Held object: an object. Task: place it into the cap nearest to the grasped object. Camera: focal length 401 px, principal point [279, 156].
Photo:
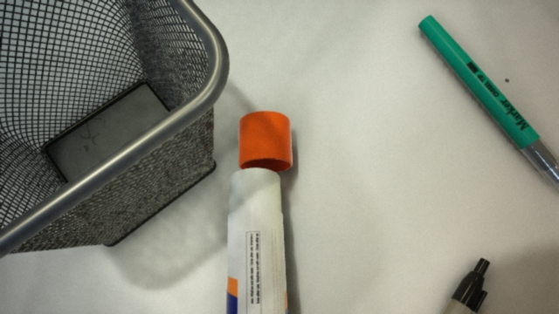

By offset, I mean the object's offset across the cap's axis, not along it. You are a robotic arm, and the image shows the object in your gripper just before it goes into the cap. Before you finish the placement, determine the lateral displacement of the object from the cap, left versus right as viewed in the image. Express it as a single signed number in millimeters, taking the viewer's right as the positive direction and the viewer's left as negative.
-5.5 mm
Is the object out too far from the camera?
No
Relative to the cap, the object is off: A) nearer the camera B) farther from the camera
A
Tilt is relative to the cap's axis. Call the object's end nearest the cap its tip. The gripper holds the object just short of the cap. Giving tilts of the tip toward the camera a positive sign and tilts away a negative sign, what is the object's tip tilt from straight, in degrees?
-12°
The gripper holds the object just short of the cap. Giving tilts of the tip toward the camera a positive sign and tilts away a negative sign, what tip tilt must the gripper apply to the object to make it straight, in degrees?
+12°
